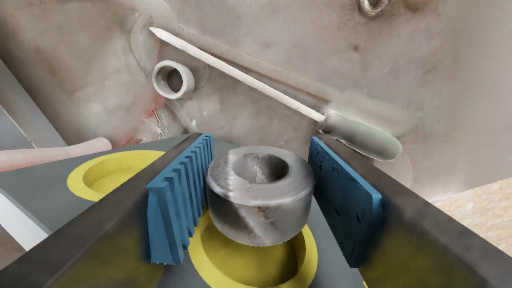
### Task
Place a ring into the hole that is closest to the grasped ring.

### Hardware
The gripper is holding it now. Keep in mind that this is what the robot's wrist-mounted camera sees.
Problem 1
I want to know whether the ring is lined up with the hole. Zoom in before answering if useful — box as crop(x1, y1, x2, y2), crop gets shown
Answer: crop(140, 78, 350, 288)
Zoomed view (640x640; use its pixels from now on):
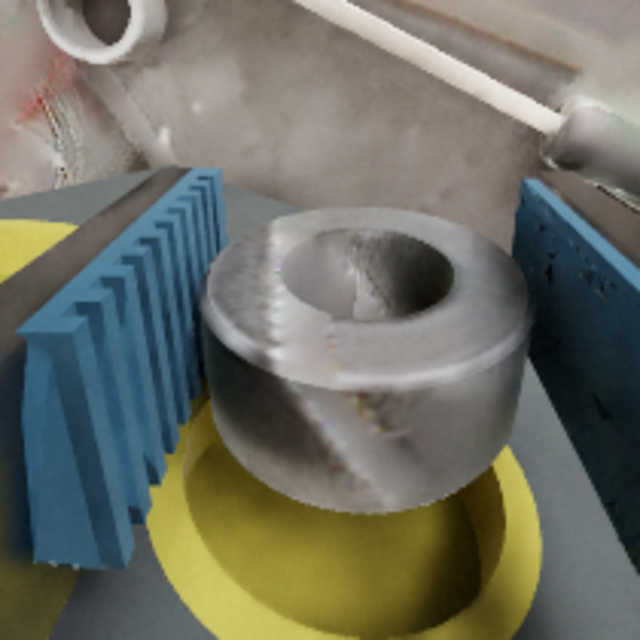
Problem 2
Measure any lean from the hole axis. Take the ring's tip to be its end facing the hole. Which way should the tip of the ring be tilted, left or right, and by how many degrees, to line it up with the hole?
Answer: Left, 10.6 degrees
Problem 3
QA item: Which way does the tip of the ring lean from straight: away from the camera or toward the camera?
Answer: The tip leans 6.3° away from the camera.
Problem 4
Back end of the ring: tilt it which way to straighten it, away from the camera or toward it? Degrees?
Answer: Away from the camera, 6.3°
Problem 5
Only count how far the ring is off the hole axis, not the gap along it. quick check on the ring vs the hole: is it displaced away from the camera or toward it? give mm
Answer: away from the camera, 6.7 mm
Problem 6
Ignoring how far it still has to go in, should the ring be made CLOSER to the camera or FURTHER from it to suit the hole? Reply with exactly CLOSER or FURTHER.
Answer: CLOSER
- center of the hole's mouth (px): (348, 455)
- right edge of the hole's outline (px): (506, 509)
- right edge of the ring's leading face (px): (516, 401)
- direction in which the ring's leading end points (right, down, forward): [-0.02, 0.93, 0.38]
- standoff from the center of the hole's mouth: 8.2 mm
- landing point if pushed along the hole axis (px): (350, 419)
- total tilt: 12.3°
